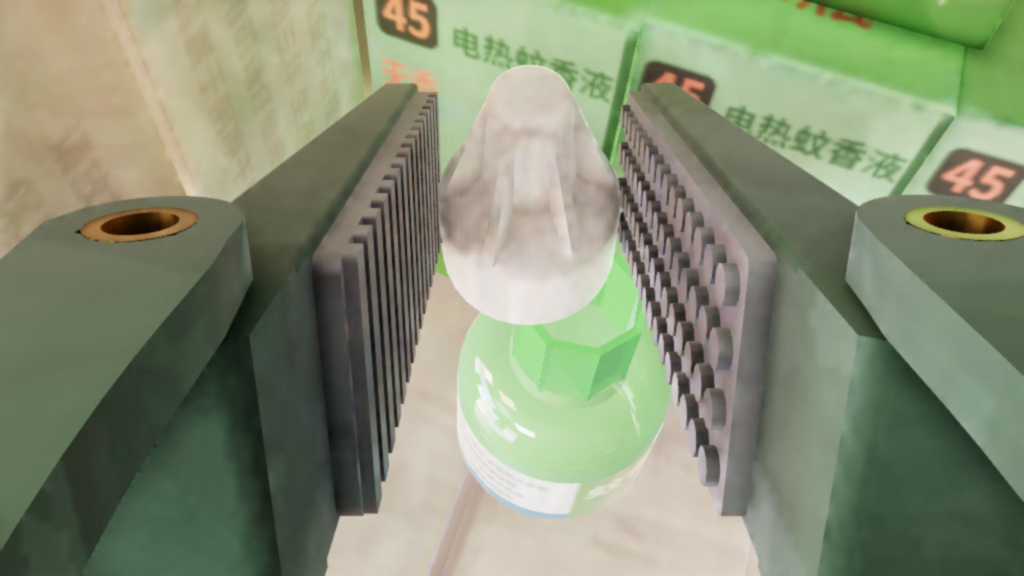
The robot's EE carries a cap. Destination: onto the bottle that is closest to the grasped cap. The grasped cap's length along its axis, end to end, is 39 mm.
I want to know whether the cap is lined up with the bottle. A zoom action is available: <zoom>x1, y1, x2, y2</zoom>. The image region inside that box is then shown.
<zoom>270, 20, 730, 480</zoom>
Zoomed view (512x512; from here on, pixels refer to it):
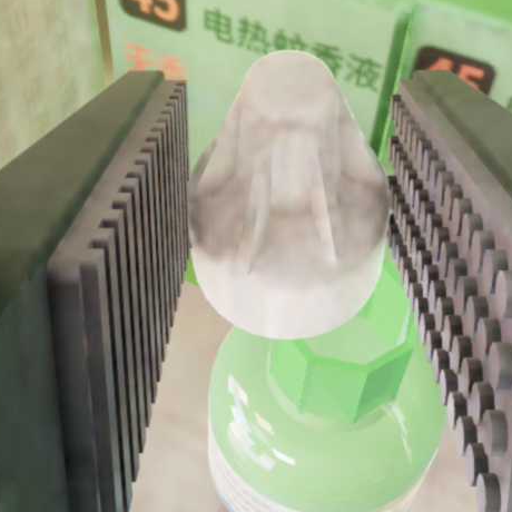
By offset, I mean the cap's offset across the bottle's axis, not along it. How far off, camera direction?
4.3 mm too far from the camera.
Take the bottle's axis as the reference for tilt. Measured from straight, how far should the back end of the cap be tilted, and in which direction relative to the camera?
9°, away from the camera
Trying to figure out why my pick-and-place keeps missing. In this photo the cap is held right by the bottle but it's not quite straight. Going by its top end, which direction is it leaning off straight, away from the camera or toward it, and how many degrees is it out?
Toward the camera, 9°
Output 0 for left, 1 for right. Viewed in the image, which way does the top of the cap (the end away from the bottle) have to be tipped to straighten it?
1
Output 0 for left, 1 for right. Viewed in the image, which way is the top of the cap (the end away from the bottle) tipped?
0
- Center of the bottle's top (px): (349, 309)
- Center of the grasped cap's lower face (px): (287, 251)
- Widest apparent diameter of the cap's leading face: 190 px
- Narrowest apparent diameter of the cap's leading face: 169 px
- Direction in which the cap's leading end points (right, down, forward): [0.01, 0.40, 0.92]
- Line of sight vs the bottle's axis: 33°
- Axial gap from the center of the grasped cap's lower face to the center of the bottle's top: 5.3 mm
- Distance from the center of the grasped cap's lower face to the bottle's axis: 11.0 mm
